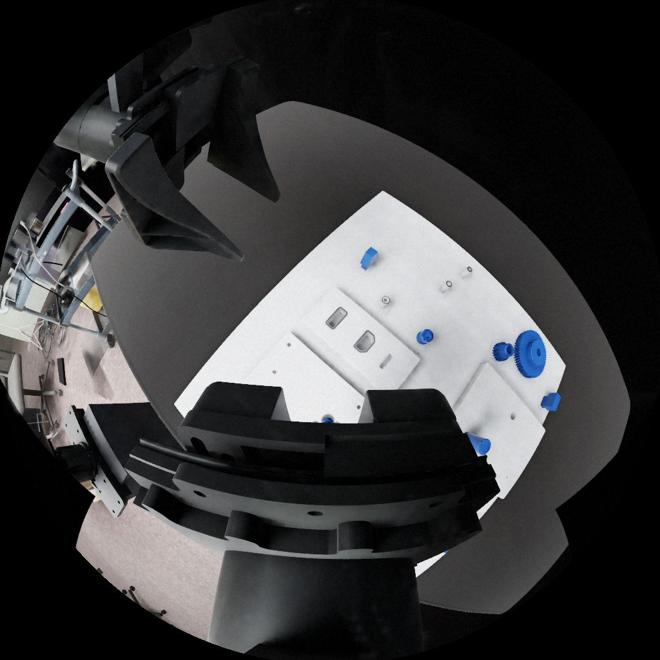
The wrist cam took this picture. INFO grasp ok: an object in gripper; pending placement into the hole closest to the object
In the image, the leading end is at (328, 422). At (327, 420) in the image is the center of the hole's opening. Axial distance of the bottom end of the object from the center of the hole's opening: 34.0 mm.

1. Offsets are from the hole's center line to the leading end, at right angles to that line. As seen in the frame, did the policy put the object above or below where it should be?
Above
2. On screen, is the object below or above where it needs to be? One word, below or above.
above
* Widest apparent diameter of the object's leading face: 10 px
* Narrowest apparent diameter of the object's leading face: 9 px
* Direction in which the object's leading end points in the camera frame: [0.06, 0.09, 0.99]
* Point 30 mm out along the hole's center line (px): (326, 427)
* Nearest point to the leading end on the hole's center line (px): (326, 428)
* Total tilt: 8°
